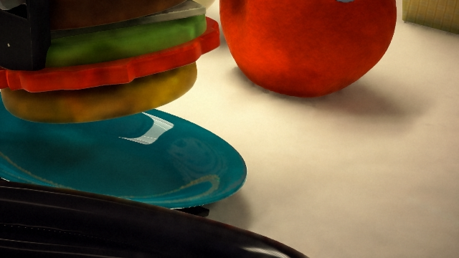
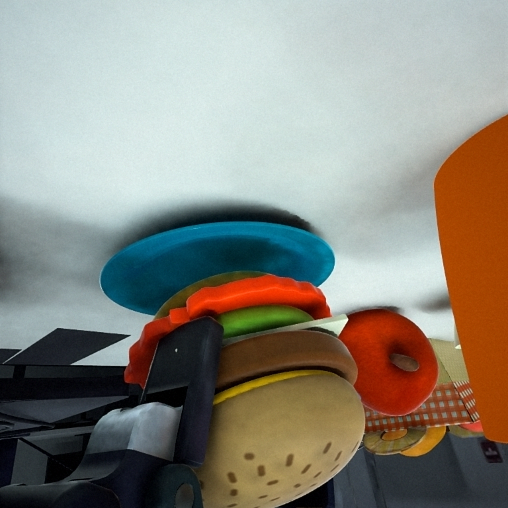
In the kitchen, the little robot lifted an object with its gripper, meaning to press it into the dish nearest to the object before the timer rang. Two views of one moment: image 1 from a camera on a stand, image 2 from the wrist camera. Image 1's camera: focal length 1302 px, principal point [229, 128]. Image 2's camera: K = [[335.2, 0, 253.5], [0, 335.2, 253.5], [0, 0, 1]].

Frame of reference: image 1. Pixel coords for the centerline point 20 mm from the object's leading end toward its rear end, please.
[92, 36]

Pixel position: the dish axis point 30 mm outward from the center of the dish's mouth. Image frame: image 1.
[113, 53]

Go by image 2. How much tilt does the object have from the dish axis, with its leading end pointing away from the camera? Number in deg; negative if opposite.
17

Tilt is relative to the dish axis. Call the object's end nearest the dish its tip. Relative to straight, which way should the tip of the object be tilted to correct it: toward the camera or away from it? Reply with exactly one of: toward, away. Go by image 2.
toward

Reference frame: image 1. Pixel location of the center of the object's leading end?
[102, 97]

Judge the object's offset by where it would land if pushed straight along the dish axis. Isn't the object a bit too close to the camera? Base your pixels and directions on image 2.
Yes

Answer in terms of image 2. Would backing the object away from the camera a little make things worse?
No

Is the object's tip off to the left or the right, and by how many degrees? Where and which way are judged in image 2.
The left, 8°

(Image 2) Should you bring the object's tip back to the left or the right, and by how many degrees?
The right, 8°

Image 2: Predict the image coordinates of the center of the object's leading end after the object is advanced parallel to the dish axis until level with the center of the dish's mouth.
[222, 283]

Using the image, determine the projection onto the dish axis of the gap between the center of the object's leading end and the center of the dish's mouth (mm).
15

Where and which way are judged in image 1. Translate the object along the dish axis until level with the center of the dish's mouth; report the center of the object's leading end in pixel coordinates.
[94, 142]

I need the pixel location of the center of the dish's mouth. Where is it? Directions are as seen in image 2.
[223, 284]

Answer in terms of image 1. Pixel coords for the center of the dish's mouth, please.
[97, 142]

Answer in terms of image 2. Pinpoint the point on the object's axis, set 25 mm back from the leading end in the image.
[240, 372]

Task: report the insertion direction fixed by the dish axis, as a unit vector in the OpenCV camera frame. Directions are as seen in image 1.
[-0.20, 0.93, 0.30]

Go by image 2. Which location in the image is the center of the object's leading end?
[225, 317]
